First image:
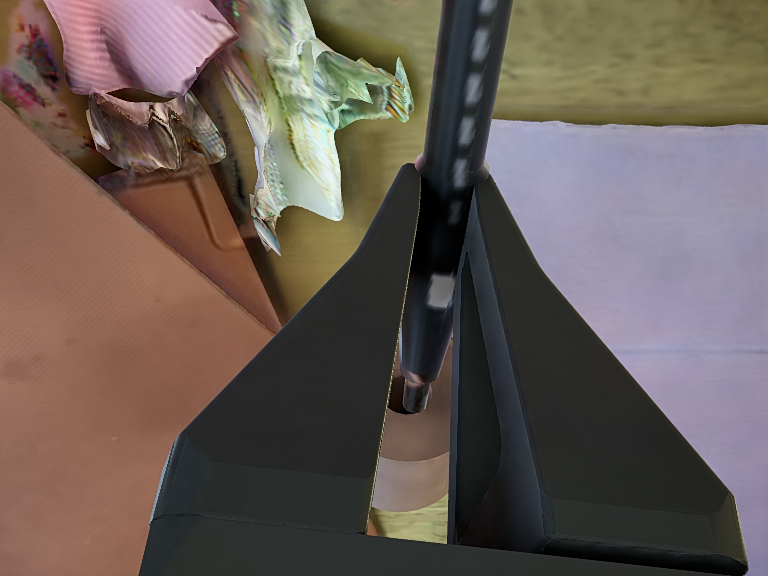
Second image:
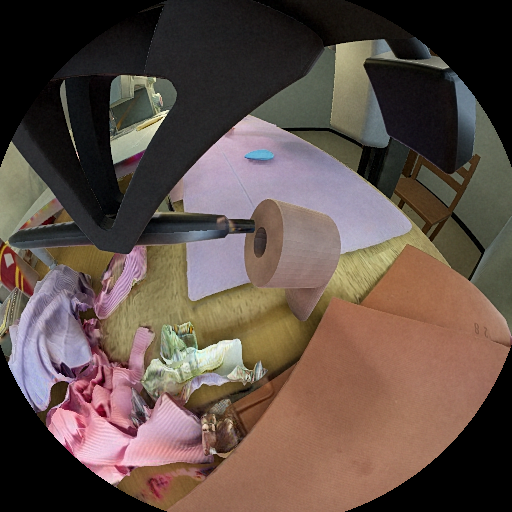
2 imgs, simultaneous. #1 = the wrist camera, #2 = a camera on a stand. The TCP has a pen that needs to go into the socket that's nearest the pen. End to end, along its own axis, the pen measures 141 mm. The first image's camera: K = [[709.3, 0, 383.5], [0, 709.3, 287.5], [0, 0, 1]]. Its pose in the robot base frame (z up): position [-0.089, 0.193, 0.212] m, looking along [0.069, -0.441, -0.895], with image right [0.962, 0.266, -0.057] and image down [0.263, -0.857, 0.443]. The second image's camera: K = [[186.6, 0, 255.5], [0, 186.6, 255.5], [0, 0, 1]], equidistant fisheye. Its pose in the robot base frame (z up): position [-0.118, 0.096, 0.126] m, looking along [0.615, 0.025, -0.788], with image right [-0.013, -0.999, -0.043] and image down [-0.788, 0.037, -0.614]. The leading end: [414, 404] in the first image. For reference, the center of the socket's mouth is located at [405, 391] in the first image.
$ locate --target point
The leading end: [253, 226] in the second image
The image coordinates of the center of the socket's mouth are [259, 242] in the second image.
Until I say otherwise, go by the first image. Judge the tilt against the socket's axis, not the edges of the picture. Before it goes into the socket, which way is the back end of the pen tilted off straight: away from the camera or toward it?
The back end is tilted 10.2° away from the camera.
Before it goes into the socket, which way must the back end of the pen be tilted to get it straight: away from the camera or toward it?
The back end must be tilted 10.2° toward the camera.
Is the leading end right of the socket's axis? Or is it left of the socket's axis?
Right
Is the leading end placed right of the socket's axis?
Yes
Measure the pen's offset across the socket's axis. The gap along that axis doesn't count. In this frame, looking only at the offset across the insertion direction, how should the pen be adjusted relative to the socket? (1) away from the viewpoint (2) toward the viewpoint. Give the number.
1
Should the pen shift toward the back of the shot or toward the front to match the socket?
Toward the back
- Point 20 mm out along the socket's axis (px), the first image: [412, 344]
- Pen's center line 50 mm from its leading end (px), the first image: [441, 229]
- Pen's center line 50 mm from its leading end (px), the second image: [128, 228]
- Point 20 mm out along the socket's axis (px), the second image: [212, 236]
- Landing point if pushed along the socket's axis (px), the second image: [264, 228]
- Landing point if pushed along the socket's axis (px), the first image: [412, 414]
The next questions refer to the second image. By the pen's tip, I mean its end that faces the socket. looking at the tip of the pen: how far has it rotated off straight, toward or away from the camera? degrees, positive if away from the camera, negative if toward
-6.8°
